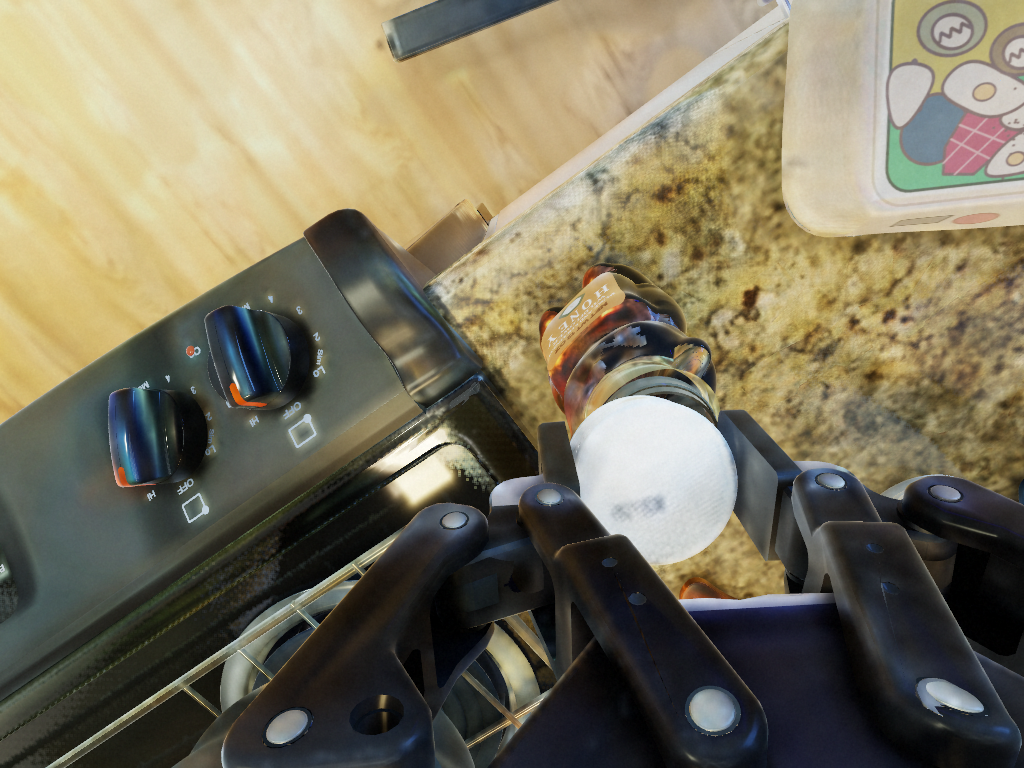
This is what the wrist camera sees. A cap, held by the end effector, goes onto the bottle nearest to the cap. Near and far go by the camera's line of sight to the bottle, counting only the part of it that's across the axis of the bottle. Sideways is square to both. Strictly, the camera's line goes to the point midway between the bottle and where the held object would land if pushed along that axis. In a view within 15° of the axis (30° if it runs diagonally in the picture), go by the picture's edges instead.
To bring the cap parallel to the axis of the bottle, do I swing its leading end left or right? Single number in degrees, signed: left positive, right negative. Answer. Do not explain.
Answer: -8
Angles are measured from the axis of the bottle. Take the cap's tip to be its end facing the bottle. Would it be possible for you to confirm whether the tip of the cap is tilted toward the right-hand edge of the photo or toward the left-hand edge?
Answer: It is tilted toward the left-hand edge.
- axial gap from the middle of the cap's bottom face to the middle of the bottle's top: 10.0 mm
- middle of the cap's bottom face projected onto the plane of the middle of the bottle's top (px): (633, 455)
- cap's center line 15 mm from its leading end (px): (652, 481)
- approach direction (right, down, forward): [0.00, -0.34, 0.94]
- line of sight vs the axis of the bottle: 28 degrees
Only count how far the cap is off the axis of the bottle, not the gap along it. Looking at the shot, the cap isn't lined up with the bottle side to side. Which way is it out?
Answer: Left
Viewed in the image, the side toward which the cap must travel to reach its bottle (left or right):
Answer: Right
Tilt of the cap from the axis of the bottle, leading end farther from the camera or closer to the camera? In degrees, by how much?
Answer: farther, 17 degrees
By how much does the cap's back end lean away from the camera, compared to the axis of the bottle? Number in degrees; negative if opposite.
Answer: -17
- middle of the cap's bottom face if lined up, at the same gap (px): (669, 462)
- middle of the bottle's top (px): (661, 446)
